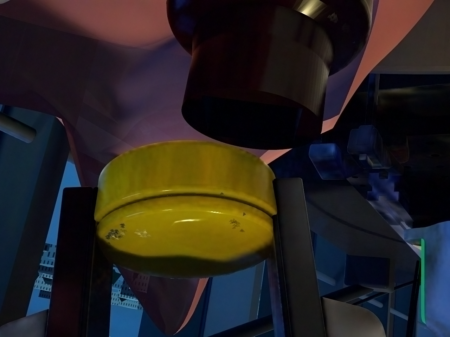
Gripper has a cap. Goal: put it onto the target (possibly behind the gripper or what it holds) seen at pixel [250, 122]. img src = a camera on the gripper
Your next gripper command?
Swing the cap's back end 10.0° to the left and 12.8° further from the camera, pivoting on its leading end. Shift the cap 11.4 mm to the right and 7.3 mm nearer to the camera. Then guide it straight on.
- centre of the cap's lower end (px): (188, 189)
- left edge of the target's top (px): (180, 110)
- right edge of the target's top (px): (320, 135)
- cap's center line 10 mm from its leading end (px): (188, 229)
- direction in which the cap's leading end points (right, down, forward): [-0.03, -0.86, 0.51]
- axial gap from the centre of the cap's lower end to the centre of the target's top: 15.8 mm
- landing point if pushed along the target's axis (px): (200, 126)
